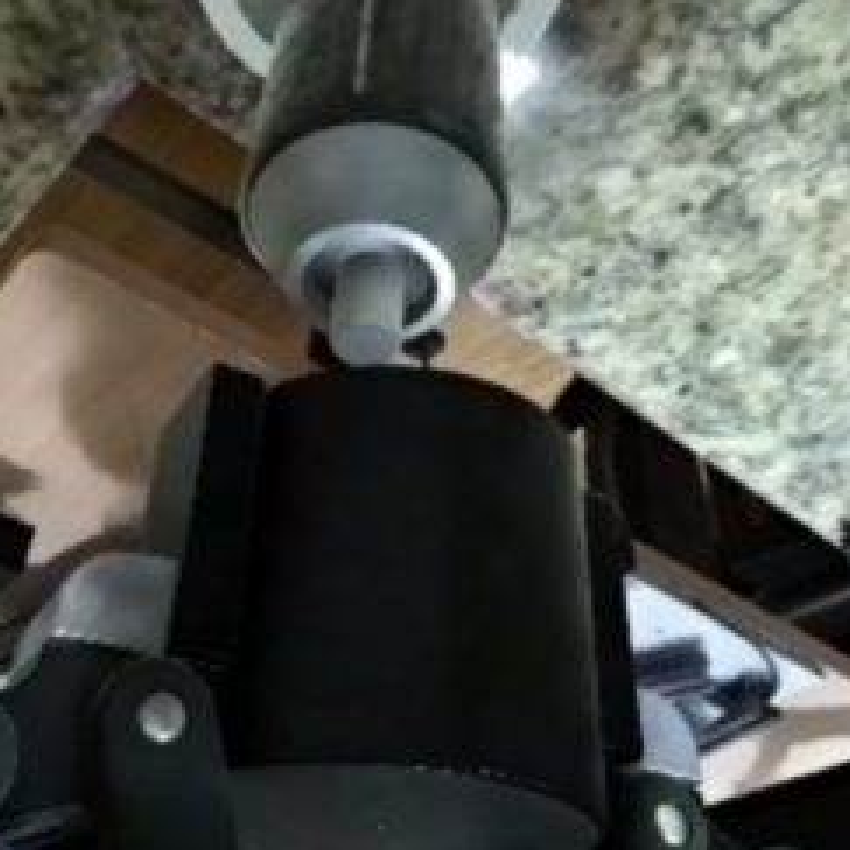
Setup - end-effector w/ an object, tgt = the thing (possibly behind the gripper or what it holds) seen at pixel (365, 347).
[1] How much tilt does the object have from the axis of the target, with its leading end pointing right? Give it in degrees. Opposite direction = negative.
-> 1
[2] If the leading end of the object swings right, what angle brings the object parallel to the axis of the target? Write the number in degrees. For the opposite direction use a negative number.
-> -1
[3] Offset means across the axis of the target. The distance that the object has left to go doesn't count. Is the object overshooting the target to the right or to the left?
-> right
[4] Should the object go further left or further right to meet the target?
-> left
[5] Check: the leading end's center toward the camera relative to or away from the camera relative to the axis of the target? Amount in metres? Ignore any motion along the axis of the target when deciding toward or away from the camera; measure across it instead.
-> 0.0034 m toward
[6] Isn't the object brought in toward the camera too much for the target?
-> Yes
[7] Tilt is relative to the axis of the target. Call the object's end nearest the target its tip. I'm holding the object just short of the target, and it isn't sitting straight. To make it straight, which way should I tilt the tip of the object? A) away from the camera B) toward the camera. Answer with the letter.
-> A
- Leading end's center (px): (398,467)
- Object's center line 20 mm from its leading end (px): (391,601)
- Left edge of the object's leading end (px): (221,455)
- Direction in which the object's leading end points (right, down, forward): [0.06, -0.75, 0.66]
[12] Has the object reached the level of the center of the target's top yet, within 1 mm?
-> No
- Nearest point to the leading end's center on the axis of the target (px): (355,478)
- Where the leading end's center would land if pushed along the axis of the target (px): (403,335)
